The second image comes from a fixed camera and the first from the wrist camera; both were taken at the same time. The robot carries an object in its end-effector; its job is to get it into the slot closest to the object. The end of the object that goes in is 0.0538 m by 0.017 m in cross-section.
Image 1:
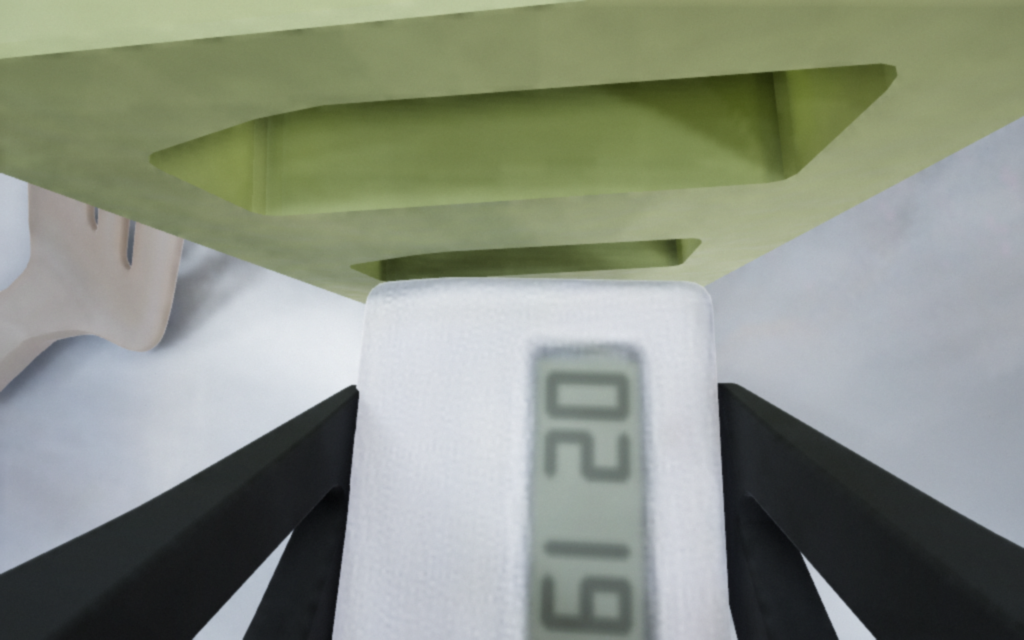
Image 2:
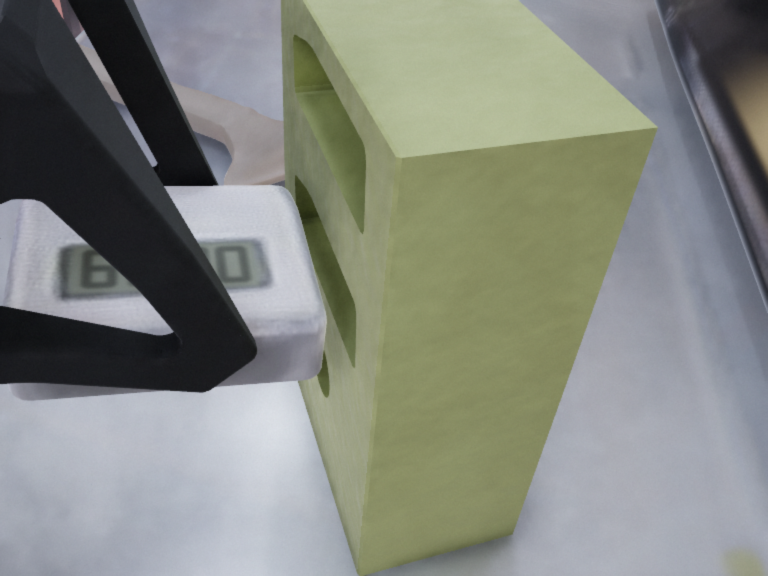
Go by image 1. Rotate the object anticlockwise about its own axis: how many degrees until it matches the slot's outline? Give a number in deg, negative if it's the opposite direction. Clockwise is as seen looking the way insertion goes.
0
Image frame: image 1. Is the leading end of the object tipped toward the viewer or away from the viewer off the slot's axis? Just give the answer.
Away
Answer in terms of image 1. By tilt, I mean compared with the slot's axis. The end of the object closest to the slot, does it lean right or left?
It leans right.
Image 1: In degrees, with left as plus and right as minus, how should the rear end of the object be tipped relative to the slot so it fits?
-4°
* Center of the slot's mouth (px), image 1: [522, 262]
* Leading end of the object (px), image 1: [535, 288]
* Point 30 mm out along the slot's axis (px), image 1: [530, 452]
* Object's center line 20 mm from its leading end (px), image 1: [532, 414]
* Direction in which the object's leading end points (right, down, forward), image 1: [0.04, -0.98, 0.20]
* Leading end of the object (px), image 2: [305, 266]
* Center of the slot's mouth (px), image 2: [322, 257]
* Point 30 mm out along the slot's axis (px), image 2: [188, 277]
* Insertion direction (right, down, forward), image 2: [0.95, -0.16, 0.27]
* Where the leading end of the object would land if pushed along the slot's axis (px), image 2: [324, 263]
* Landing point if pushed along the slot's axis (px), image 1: [534, 262]
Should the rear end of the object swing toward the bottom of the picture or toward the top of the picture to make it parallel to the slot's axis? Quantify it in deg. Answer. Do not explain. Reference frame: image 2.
Down, 6°
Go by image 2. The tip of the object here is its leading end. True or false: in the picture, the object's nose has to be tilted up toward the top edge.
True
